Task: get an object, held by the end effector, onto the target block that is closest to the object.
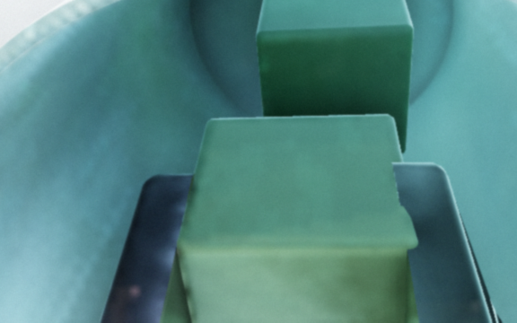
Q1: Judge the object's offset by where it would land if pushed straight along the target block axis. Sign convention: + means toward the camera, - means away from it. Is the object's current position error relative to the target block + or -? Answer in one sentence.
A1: The error is -.
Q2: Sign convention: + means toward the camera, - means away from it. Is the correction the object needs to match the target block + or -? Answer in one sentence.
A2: The correction is +.
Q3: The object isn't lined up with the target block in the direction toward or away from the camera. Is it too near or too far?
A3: Too far
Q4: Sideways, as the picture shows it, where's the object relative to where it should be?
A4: Too far left
